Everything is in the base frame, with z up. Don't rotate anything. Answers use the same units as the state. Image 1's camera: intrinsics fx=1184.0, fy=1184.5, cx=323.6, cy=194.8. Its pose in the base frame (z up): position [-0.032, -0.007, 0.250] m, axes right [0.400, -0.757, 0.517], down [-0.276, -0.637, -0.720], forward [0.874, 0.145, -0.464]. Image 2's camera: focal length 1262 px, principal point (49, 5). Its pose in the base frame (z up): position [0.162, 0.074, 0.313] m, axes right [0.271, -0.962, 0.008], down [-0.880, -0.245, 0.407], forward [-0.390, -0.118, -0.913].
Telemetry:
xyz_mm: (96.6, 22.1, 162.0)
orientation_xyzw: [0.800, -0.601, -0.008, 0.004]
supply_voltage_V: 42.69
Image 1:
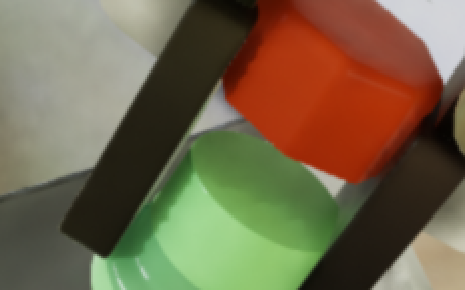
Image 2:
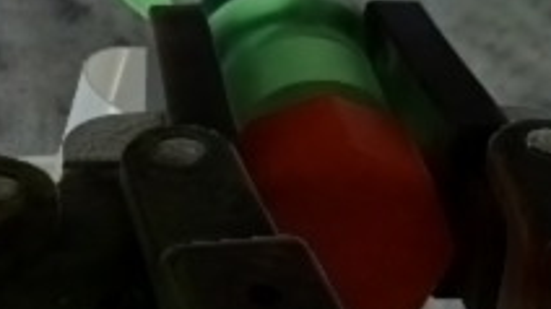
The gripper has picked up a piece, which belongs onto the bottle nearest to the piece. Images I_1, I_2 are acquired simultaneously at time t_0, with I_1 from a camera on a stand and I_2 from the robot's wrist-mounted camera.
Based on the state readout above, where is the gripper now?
(96.6, 22.1, 162.0)
